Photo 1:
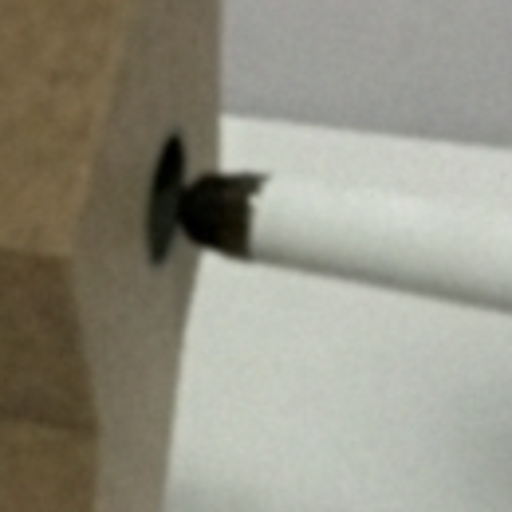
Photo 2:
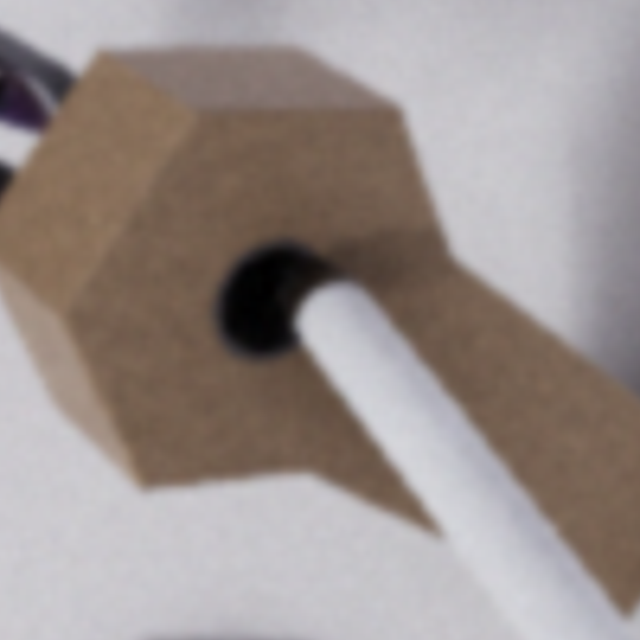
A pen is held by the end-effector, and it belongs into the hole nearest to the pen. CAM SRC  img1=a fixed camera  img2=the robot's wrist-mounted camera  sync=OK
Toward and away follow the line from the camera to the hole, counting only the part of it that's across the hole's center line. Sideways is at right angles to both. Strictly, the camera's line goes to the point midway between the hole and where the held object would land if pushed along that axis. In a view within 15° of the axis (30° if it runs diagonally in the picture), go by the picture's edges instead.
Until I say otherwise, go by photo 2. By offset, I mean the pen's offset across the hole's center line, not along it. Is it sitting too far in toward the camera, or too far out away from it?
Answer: Too far out away from it

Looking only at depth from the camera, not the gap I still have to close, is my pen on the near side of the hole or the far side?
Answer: It's on the far side.

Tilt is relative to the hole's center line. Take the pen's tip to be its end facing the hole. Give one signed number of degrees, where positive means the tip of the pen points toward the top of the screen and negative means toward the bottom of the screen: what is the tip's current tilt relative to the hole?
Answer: 10

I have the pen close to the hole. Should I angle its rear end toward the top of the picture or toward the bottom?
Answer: Top
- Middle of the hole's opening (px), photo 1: [167, 200]
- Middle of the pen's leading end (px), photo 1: [181, 205]
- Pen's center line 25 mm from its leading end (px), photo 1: [439, 252]
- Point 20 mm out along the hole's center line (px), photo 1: [382, 230]
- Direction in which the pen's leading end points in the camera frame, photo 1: [-0.87, -0.22, 0.43]
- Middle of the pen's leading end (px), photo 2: [301, 274]
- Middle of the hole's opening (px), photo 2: [272, 301]
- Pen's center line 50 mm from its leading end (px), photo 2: [500, 534]
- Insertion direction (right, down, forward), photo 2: [-0.55, -0.55, 0.63]
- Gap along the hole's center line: 0.4 mm
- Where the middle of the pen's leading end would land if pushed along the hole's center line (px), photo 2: [300, 273]
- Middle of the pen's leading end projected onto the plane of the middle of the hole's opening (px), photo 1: [177, 204]
